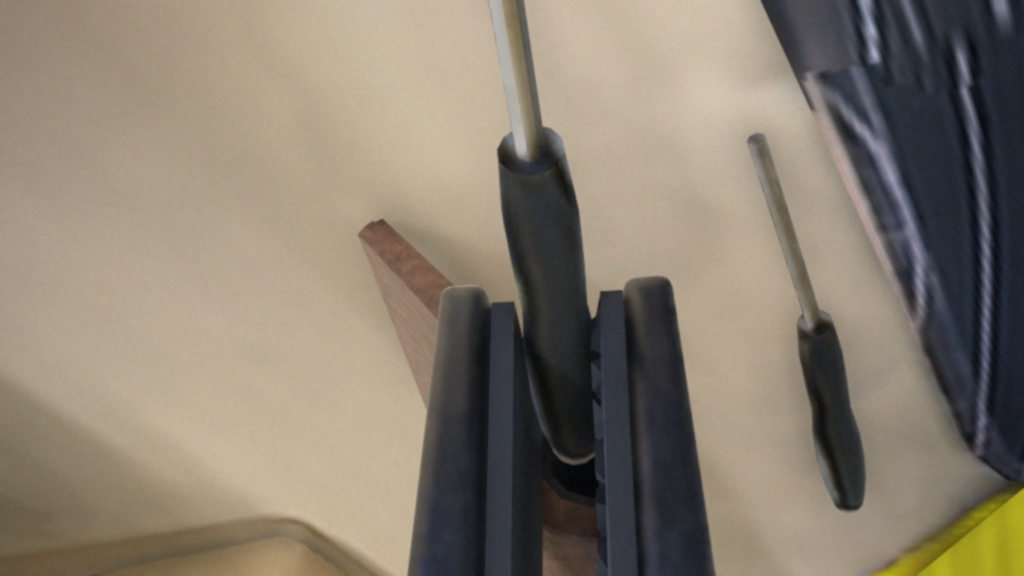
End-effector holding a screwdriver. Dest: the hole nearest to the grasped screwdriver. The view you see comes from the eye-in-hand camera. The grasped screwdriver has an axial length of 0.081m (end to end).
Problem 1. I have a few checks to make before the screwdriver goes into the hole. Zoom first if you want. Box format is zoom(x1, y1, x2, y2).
zoom(410, 240, 740, 570)
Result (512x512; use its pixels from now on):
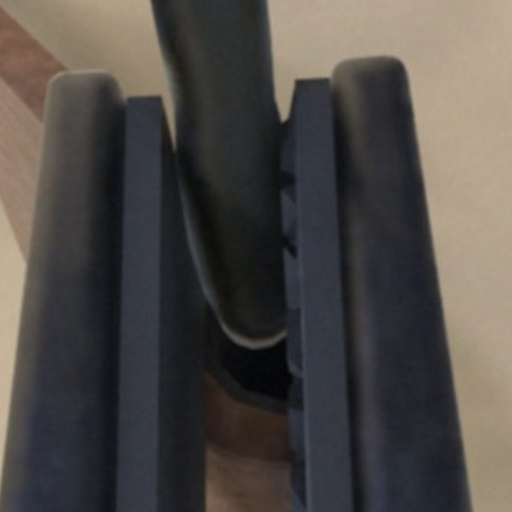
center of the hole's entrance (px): (291, 329)
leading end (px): (257, 315)
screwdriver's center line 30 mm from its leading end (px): (218, 67)
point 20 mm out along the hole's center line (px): (260, 156)
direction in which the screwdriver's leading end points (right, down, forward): [0.12, 0.57, 0.82]
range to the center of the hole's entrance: 11.6 cm
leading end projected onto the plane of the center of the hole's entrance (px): (261, 337)

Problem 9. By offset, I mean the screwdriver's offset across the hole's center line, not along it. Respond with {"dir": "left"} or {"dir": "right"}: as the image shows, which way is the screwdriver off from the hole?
{"dir": "left"}

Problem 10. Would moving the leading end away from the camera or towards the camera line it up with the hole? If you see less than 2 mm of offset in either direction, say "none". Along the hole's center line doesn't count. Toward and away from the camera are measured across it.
none

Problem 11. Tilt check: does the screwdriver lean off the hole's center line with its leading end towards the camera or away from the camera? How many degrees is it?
away, 6°

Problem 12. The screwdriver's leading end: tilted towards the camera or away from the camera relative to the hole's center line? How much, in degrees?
away, 6°

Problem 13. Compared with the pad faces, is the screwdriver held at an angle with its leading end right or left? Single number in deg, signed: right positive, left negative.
0
